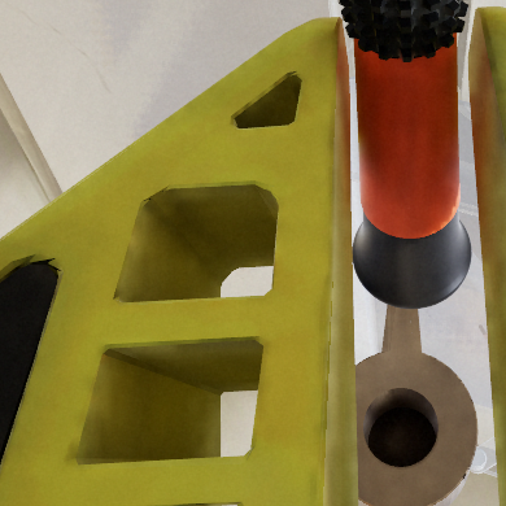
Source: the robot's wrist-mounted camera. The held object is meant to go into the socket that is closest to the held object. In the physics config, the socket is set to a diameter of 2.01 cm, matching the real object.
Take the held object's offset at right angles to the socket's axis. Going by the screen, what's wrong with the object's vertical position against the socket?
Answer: It's low
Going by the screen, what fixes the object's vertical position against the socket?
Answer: Bring it higher
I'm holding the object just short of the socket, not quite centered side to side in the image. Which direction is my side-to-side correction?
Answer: Leftward.
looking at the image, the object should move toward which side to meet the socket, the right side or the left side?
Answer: the left side
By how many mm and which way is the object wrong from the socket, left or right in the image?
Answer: 4 mm right
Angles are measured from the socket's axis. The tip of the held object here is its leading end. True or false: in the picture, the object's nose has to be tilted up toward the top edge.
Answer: True
